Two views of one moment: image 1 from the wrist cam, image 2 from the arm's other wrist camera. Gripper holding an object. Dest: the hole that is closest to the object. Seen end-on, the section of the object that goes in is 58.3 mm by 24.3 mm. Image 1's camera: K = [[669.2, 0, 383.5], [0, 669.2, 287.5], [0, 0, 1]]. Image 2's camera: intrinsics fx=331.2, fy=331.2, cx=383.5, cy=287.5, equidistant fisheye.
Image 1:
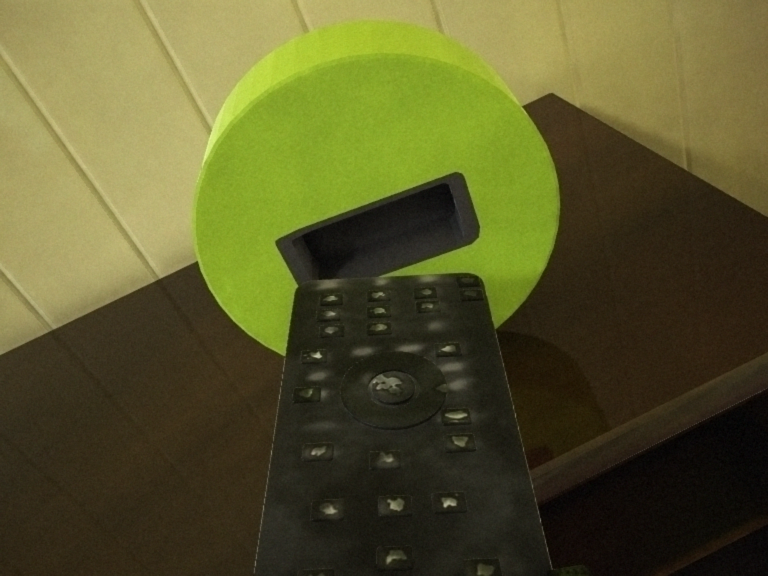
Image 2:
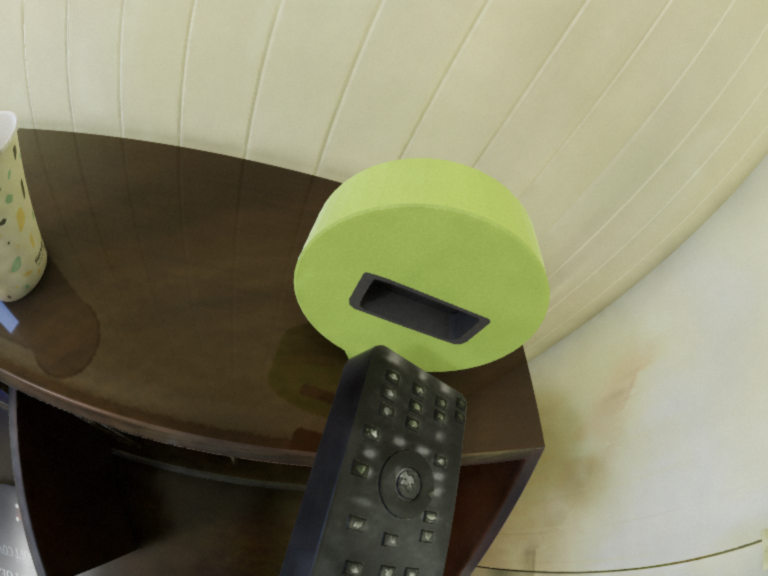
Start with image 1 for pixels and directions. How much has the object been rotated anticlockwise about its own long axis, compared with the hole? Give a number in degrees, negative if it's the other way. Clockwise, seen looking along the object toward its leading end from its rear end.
-17
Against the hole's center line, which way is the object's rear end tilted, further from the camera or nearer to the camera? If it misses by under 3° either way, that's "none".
none
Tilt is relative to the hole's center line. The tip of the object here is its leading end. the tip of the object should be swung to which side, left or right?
left
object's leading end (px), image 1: (389, 302)
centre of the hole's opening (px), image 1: (380, 239)
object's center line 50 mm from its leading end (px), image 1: (395, 420)
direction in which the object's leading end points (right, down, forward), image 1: [-0.02, -0.60, 0.80]
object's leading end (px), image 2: (409, 377)
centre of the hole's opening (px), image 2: (419, 313)
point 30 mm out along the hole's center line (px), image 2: (414, 364)
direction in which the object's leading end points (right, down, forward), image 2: [0.20, -0.71, 0.67]
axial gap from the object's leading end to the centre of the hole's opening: 3.6 cm
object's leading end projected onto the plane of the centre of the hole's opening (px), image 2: (416, 314)
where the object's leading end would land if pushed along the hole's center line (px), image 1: (379, 242)
